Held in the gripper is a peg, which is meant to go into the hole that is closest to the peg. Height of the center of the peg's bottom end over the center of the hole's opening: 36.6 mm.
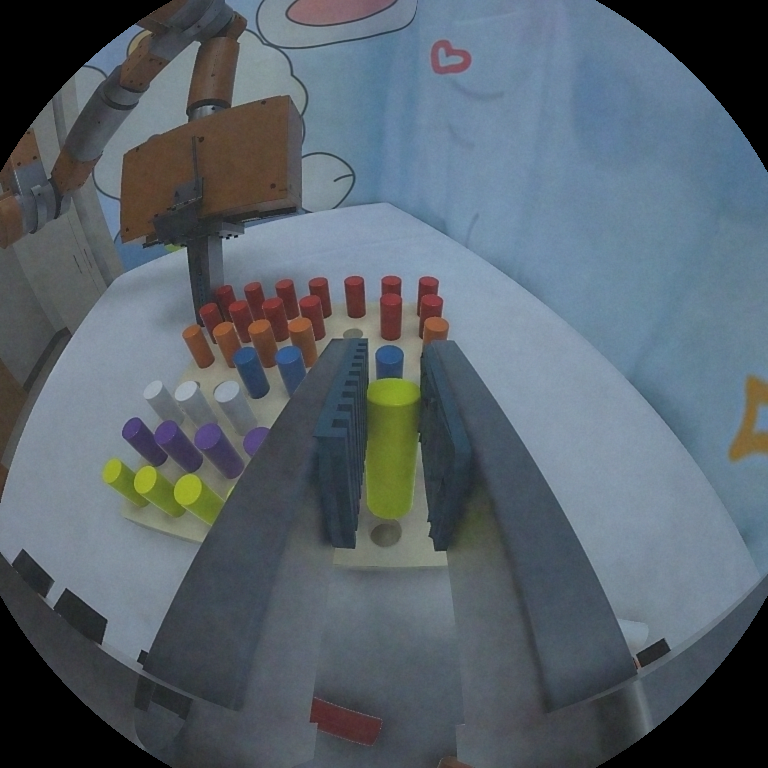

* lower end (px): (389, 502)
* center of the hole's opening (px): (385, 531)
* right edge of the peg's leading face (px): (412, 502)
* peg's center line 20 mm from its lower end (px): (391, 455)
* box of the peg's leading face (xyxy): [367, 487, 412, 520]
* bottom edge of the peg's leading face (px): (390, 520)
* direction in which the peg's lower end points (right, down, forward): [-0.01, 0.90, 0.44]
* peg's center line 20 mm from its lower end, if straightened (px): (390, 476)
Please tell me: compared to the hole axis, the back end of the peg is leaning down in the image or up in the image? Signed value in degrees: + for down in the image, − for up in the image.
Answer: -21
